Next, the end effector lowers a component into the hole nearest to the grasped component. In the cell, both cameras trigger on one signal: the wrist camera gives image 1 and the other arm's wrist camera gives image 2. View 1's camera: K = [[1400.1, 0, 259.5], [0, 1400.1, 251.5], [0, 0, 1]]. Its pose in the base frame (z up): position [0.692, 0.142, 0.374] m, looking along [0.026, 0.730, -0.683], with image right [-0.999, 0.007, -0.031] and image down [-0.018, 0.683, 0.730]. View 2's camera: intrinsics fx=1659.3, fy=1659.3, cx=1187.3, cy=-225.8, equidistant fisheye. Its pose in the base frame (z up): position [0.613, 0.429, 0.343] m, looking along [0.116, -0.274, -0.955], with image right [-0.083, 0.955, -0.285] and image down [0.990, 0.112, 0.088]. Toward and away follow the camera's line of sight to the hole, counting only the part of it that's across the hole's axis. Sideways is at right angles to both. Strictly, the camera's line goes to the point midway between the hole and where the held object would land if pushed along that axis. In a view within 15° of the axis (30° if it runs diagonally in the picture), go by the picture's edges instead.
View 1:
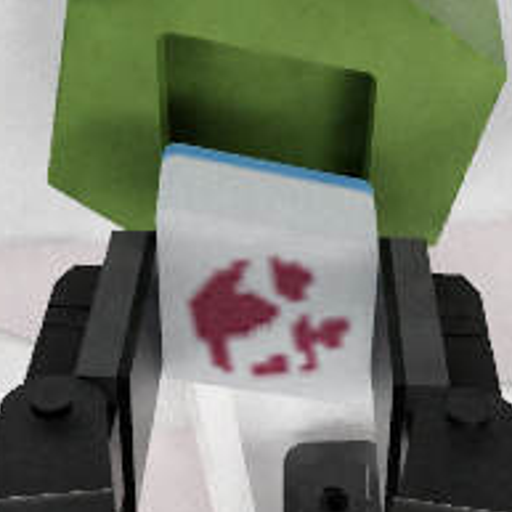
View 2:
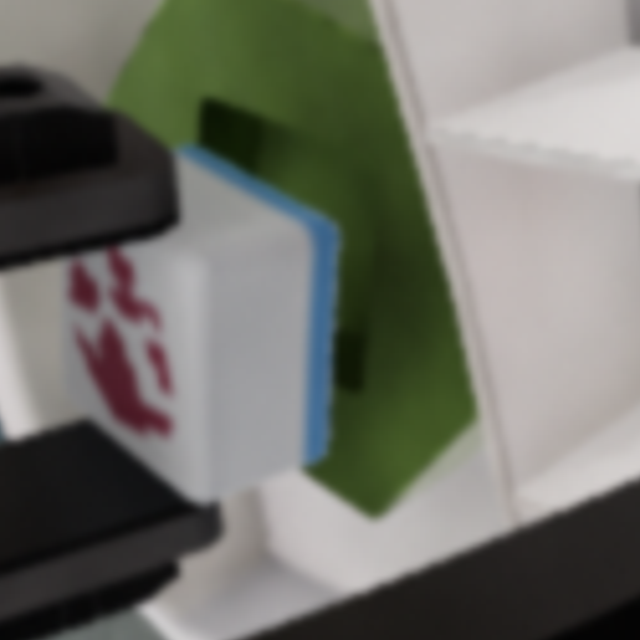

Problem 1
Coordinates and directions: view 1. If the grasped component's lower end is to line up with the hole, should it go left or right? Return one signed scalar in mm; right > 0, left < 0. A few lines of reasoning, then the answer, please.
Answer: Leading end at [267, 237], hole at [266, 134]
Gap along the axis ≈ 12.0 mm
Pushed straight in, it lands at [270, 182]
Its miss has a component of 5.2 px right
Scale that way ≈ 6.49 px/mm
Offset = 5.2 / 6.49 = 0.8 mm
=> -0.8
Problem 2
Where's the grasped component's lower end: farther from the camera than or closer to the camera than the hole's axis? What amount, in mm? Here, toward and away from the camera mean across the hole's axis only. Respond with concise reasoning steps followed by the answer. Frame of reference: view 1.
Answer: View 1: leading end at [267, 237], hole at [266, 134]
View 2: leading end at [259, 295], hole at [275, 243]
Let g be the gap along the axis, d the offset away from view 1's camera, and s the offset to the right in view 1
s ≈ 0.8 mm
In view 1 it looks 15.5 mm out along the axis: 0.67 g + 0.74 d = 15.5
In view 2 it looks 4.1 mm out along the axis: 0.79 g - 0.52 d - 0.32 s = 4.1
Solving: g = 12.1 mm, d = 10.0 mm
=> farther, 10.0 mm
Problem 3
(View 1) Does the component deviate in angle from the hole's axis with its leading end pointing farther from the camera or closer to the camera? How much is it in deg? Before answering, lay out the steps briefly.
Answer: If it were straight, the component would be seen about 46° from end-on
It's seen about 37° from end-on
Its rear end leans 46 - 37 = 9° closer to the camera, so its leading end points farther from the camera
=> farther, 9°
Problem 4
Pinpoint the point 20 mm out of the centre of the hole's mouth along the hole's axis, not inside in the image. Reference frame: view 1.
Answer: [262, 229]
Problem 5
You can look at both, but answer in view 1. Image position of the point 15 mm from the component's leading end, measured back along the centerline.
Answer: [268, 301]
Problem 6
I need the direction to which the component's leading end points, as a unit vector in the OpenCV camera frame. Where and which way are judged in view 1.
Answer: [0.00, -0.62, 0.79]
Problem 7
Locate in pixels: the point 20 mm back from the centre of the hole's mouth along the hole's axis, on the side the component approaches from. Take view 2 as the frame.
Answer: [152, 296]
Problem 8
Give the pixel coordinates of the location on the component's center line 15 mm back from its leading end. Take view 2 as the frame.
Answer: [149, 329]
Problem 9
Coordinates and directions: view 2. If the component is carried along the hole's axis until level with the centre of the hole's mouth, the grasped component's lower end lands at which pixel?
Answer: [332, 262]
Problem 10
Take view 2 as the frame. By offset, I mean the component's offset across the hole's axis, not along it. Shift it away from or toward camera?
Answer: Away
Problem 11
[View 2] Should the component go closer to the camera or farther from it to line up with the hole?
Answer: Farther
